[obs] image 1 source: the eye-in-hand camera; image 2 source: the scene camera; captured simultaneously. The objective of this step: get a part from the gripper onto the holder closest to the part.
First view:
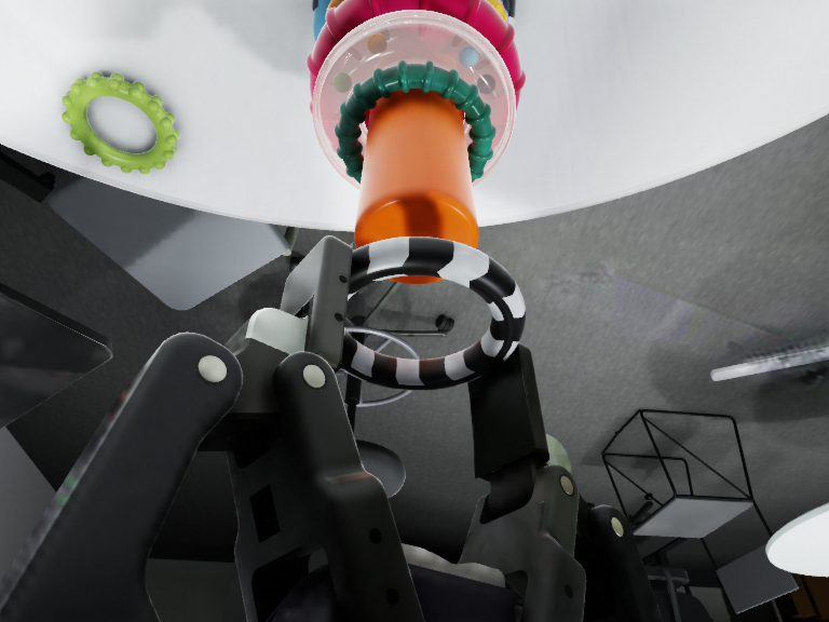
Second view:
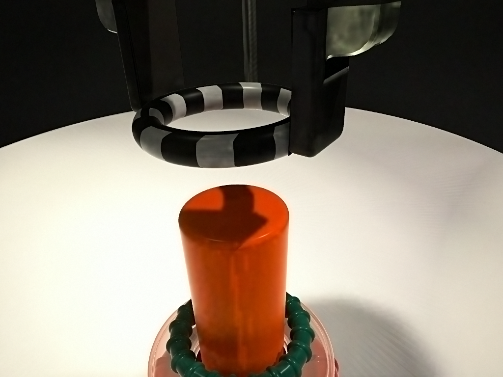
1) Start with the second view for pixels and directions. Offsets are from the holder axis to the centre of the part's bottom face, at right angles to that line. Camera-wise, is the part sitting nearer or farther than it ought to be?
farther
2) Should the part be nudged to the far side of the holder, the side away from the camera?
No
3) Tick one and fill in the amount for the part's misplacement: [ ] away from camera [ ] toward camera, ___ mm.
Away from camera, 2.2 mm
